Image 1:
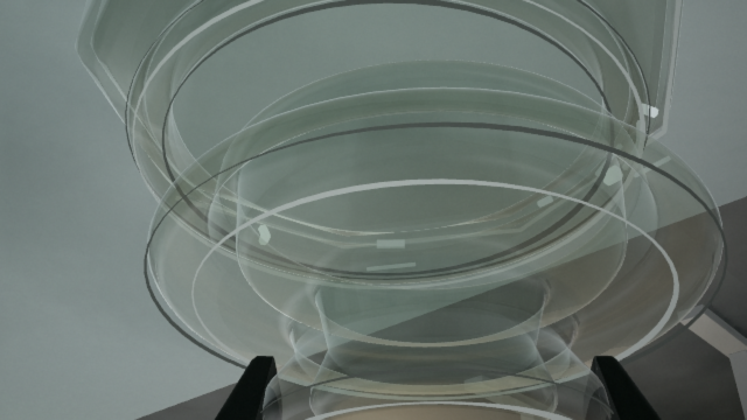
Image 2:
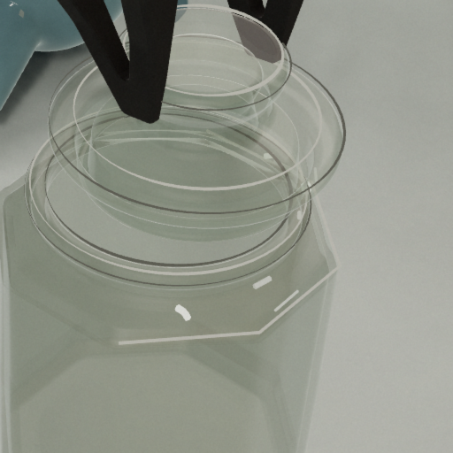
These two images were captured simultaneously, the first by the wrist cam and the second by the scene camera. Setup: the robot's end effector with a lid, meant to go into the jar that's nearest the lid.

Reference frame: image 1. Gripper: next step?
Move the lid 7.7 mm left and 3.5 mm towards the camera. Then push it straight in.
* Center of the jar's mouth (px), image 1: (385, 168)
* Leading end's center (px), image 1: (427, 197)
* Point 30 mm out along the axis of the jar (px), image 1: (386, 313)
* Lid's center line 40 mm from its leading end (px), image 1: (432, 405)
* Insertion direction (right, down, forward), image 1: [0.00, -0.83, 0.55]
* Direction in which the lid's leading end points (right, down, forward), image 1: [0.01, -0.84, 0.54]
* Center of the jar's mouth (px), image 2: (167, 184)
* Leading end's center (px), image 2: (192, 170)
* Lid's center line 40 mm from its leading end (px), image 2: (202, 71)
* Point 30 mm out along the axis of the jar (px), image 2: (173, 111)
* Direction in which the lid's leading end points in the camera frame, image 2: [-0.09, 0.76, 0.64]
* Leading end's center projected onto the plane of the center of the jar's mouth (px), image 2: (191, 181)
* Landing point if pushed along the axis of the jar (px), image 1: (426, 177)
